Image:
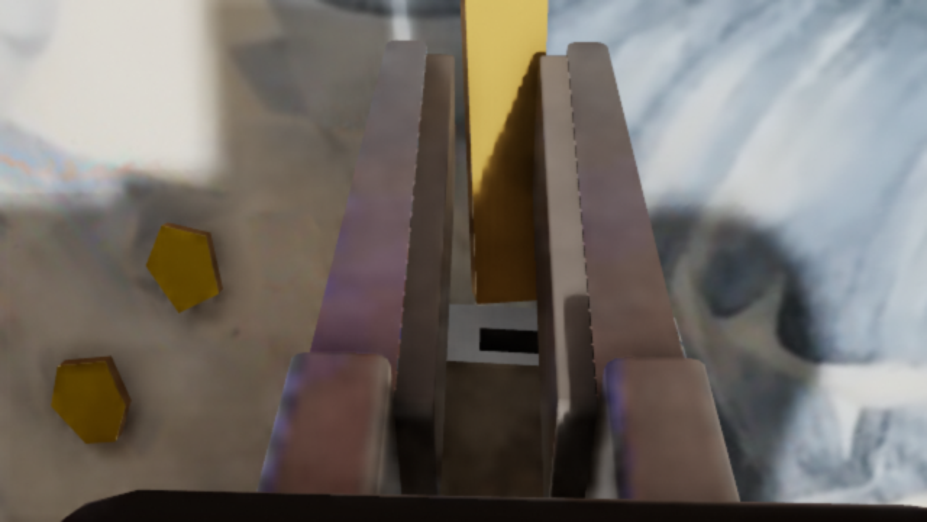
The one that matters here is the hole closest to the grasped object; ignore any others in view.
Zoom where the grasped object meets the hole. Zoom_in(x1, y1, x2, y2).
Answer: zoom_in(300, 30, 690, 420)
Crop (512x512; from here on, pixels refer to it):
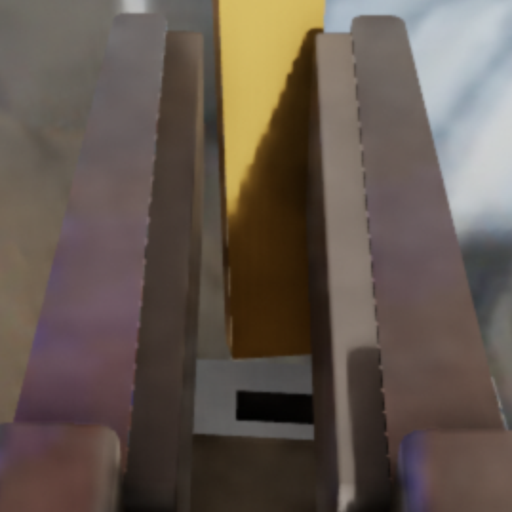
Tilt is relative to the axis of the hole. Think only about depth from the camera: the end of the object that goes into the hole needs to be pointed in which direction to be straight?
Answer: Away from the camera
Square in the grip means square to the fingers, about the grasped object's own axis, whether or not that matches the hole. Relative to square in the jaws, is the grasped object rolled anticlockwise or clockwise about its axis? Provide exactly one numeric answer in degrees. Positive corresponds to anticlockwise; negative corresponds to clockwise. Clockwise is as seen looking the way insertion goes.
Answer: +11.3
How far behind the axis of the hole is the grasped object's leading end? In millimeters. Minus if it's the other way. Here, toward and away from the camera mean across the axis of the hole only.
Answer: -3.3
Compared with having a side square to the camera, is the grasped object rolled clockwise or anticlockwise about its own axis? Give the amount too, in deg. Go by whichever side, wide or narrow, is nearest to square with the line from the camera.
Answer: 12.0 degrees anticlockwise
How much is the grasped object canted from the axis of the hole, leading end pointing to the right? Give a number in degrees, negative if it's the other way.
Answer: +3.8
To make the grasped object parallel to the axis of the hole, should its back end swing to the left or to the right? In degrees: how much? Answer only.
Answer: 3.8 degrees right
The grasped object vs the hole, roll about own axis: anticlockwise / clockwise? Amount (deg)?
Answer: 11.5 degrees anticlockwise
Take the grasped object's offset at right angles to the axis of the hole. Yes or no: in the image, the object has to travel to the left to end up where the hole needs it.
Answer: No
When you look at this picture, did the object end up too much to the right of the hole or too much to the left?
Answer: left
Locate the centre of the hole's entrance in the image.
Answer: (288, 407)
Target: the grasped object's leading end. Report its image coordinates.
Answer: (269, 349)
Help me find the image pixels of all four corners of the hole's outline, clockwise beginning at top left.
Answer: (236, 390), (339, 396), (342, 426), (235, 420)
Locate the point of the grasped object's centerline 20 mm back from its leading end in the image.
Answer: (269, 152)
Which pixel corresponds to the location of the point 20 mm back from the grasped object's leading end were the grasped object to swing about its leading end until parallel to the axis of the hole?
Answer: (284, 155)
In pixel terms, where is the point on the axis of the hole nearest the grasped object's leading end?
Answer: (294, 334)
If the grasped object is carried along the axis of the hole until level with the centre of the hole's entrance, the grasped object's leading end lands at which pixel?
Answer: (263, 424)
